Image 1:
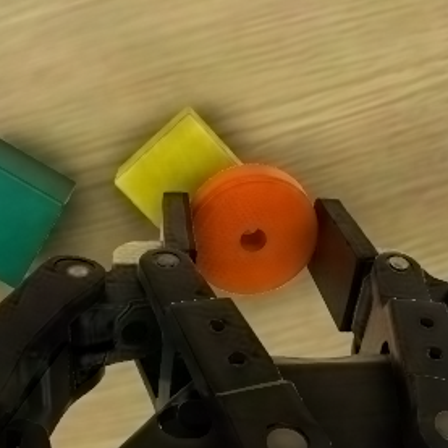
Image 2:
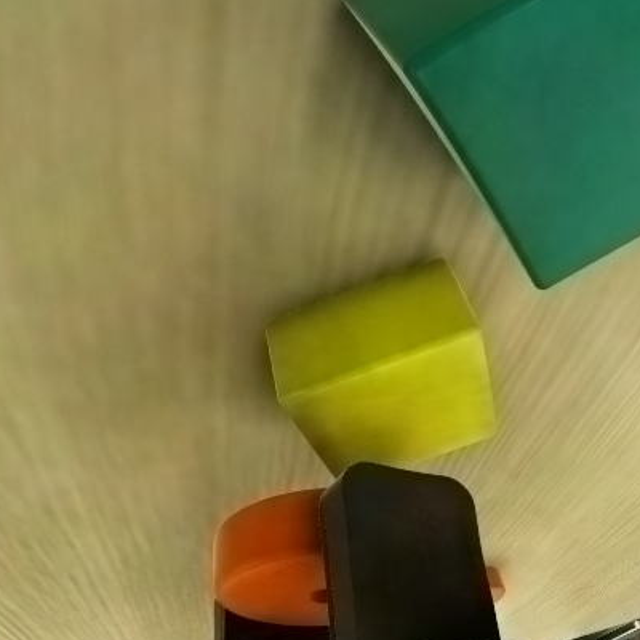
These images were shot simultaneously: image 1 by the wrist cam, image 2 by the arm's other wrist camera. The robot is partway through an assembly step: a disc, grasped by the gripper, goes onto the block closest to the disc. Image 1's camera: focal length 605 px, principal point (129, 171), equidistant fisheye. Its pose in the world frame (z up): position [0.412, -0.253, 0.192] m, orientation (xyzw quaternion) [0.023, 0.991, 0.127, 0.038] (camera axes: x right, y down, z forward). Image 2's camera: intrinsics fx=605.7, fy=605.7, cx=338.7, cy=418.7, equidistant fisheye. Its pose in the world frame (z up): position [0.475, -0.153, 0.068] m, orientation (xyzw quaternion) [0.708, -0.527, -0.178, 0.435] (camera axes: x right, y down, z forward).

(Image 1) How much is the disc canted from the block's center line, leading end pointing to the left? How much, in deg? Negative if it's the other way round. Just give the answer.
1
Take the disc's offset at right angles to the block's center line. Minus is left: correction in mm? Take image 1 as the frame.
-15.7 mm
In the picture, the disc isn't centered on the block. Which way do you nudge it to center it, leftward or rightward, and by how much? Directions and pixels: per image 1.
Leftward, 15.7 mm
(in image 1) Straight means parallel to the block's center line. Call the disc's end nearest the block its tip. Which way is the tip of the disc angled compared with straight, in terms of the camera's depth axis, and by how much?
Toward the camera, 8°
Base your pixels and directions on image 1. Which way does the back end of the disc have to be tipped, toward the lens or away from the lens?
Toward the lens
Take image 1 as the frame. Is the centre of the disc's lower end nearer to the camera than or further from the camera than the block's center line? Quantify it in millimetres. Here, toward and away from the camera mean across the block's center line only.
further, 11.9 mm
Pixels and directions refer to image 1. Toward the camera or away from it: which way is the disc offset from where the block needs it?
Away
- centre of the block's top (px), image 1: (185, 184)
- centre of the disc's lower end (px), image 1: (248, 222)
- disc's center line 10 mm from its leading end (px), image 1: (254, 239)
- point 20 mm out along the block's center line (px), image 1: (186, 205)
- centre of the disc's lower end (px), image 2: (326, 537)
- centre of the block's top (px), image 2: (402, 421)
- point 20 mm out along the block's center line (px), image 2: (437, 533)
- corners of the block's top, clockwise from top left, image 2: (275, 403), (482, 328), (499, 435), (341, 491)
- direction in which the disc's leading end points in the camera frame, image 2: [-0.07, -0.82, 0.57]
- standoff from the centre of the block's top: 11.6 mm
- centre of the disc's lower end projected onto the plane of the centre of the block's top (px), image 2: (313, 477)
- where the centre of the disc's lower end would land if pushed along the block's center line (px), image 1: (243, 210)
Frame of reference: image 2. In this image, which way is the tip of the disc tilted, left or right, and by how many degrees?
Right, 8 degrees
